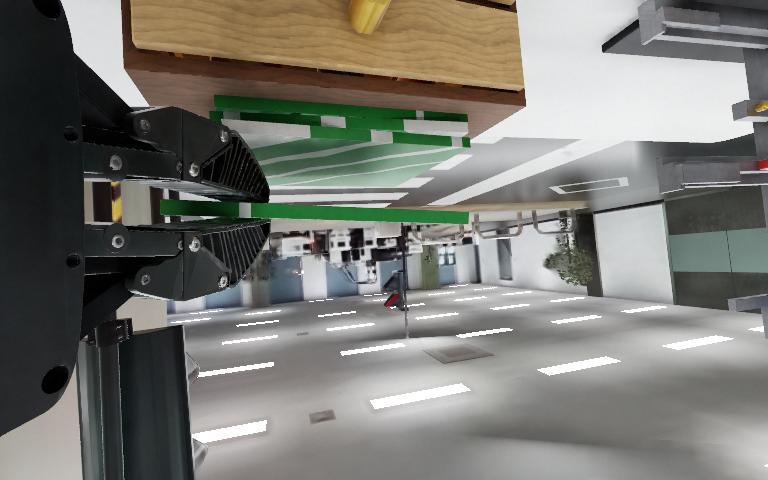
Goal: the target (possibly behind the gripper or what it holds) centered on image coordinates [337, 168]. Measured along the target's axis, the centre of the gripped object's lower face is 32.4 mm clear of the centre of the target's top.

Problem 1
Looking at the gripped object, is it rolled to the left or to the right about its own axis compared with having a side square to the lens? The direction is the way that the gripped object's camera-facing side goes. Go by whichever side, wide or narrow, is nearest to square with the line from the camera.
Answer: Right

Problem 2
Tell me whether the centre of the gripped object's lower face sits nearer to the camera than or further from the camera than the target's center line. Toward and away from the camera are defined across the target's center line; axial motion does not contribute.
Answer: Nearer

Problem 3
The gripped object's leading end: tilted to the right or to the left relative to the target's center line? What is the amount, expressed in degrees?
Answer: Right, 5 deg

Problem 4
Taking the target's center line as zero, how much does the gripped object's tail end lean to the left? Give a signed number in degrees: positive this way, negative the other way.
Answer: 5

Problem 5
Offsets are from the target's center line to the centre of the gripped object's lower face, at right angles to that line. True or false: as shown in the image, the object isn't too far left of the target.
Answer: False

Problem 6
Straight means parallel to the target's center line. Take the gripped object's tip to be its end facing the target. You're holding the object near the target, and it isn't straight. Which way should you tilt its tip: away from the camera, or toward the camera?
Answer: away

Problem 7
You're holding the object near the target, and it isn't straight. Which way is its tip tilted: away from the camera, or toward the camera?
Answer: toward

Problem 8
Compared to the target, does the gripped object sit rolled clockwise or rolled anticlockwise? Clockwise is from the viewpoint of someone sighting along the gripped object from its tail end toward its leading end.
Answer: Anticlockwise

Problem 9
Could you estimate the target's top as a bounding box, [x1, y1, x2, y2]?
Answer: [221, 132, 471, 187]

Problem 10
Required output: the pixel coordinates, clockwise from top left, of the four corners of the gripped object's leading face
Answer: (159, 198), (469, 211), (401, 212), (215, 205)

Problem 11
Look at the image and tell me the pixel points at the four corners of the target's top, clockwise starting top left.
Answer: (221, 132), (471, 147), (396, 187), (228, 185)

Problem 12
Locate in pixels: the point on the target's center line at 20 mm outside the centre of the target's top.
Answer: (339, 195)

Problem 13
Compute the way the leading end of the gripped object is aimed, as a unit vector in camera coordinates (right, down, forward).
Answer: [0.03, -1.00, -0.06]

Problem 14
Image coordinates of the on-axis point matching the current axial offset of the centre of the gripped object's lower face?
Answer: (340, 212)

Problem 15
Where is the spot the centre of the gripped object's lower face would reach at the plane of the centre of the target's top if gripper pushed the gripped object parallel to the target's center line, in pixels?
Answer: (318, 159)

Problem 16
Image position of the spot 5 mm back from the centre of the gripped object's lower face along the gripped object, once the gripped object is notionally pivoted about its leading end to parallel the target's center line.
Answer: (322, 215)
